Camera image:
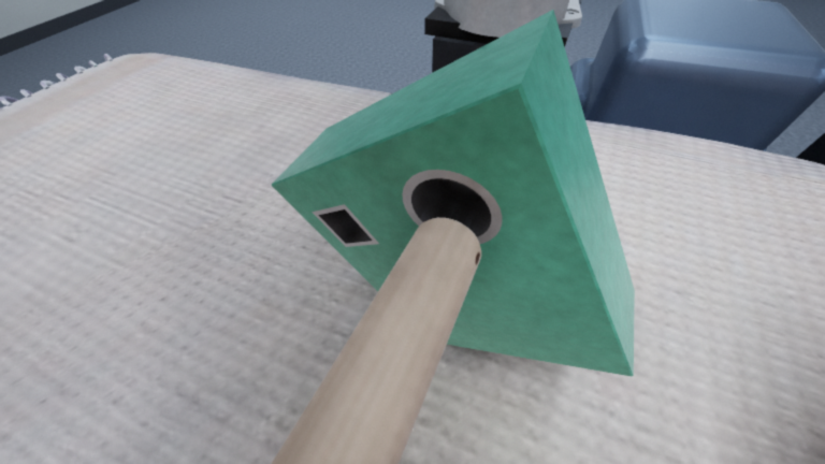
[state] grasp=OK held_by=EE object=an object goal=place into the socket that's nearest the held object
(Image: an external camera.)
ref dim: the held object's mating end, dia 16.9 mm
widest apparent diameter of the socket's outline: 84 px
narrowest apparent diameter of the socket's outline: 54 px
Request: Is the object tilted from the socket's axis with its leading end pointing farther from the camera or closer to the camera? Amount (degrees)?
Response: farther, 5 degrees
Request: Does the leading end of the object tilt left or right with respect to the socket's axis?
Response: right
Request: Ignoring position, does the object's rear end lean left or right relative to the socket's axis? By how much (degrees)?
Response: left, 2 degrees
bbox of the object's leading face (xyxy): [420, 214, 482, 262]
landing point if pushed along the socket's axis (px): (459, 219)
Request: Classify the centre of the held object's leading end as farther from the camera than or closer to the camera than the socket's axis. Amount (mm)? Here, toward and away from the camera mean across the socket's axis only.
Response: farther, 1.3 mm
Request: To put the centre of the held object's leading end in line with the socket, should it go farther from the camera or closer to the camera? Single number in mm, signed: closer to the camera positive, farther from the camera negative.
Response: 1.3
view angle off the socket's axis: 50 degrees
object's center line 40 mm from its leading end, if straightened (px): (376, 406)
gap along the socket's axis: 7.3 mm
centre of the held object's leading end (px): (450, 240)
